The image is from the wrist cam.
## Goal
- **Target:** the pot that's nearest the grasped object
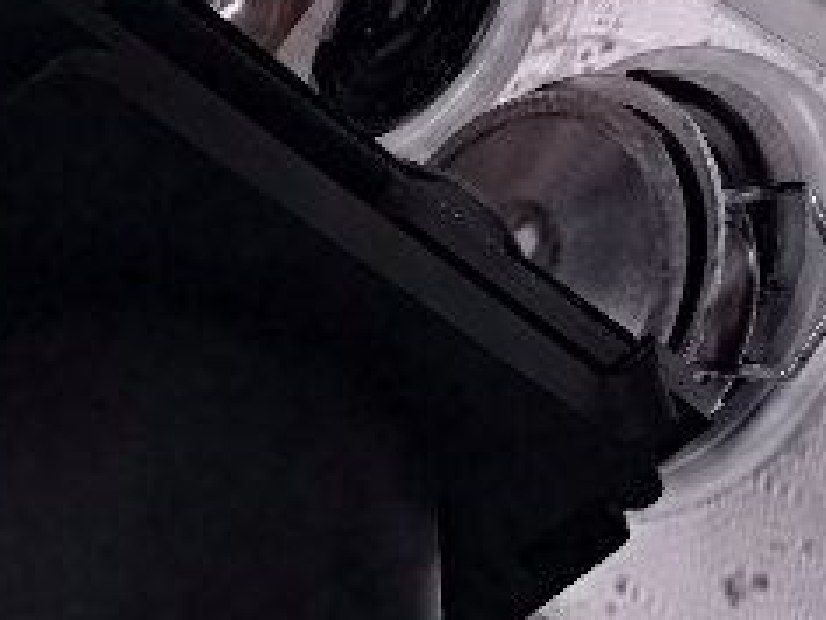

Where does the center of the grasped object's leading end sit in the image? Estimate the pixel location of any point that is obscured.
[503, 276]
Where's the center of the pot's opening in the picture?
[527, 266]
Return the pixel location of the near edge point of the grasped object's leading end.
[662, 358]
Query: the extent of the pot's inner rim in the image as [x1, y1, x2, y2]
[385, 80, 711, 483]
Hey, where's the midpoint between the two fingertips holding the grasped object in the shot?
[439, 226]
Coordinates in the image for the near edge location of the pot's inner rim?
[685, 343]
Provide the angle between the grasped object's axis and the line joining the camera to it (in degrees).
44°
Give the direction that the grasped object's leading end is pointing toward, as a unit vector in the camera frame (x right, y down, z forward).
[0.62, 0.38, 0.69]
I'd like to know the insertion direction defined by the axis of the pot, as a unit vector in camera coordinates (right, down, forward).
[0.65, 0.40, 0.64]
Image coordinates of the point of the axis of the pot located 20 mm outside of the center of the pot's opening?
[468, 236]
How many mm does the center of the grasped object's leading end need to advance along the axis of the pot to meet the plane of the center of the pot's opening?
6.4 mm
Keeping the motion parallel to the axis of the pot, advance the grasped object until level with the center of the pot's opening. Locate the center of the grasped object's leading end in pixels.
[521, 285]
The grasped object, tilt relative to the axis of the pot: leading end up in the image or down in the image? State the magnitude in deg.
0°
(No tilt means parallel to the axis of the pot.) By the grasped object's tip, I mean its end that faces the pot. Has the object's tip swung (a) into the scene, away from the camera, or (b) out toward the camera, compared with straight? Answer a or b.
a
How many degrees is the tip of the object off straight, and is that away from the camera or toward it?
3°, away from the camera
